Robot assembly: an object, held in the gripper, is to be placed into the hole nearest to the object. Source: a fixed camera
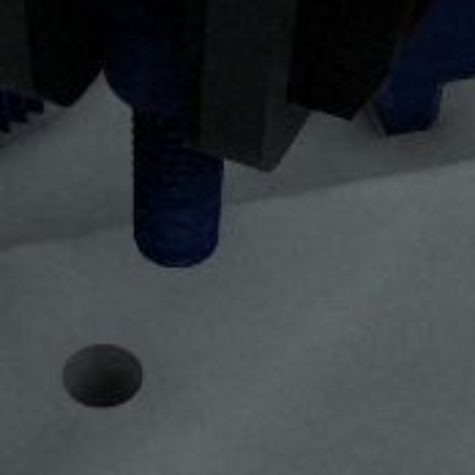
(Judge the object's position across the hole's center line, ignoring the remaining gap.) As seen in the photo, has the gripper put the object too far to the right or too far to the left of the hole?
It has put it too far to the right.
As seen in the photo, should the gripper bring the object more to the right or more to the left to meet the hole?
It should bring it more to the left.
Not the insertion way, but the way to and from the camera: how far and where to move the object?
2 mm farther from the camera
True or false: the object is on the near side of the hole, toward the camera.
True
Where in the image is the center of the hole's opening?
(102, 374)
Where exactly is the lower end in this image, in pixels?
(175, 237)
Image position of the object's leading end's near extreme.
(177, 269)
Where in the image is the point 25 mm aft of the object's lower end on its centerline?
(176, 27)
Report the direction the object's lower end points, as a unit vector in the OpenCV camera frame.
[0.12, 0.64, 0.75]
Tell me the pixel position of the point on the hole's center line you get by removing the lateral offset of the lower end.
(93, 225)
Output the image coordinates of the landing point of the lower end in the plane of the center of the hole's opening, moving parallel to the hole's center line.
(174, 388)
